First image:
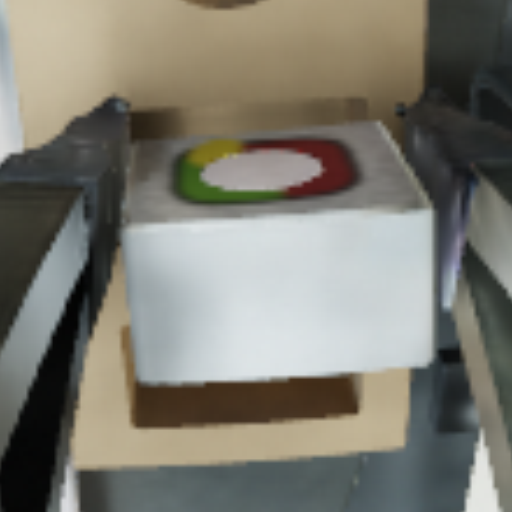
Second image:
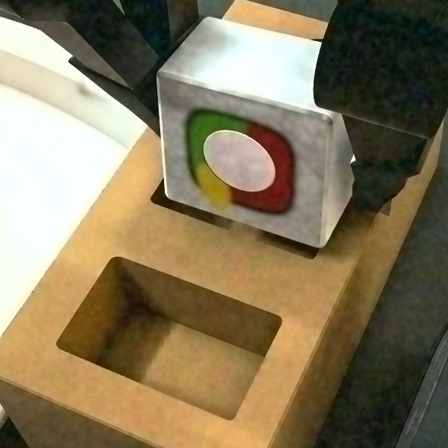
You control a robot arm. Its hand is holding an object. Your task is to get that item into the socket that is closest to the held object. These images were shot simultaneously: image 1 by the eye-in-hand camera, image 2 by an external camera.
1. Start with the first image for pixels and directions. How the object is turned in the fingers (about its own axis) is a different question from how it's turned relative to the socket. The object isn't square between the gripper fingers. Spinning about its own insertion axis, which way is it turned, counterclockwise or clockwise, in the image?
counterclockwise
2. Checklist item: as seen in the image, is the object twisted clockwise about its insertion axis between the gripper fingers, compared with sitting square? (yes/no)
No
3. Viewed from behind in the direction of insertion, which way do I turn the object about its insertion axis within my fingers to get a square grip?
Clockwise
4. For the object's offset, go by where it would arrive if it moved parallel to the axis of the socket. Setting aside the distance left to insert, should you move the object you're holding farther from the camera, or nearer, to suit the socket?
Nearer
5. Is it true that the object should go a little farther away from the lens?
No
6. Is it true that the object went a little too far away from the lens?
Yes
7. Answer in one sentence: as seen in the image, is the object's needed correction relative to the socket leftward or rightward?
Its needed correction is leftward.
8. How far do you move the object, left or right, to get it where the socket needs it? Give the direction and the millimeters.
3 mm left
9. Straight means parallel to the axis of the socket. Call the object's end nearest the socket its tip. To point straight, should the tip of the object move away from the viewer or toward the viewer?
toward
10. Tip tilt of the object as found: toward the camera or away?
As found, the tip is tilted 9° away from the camera.
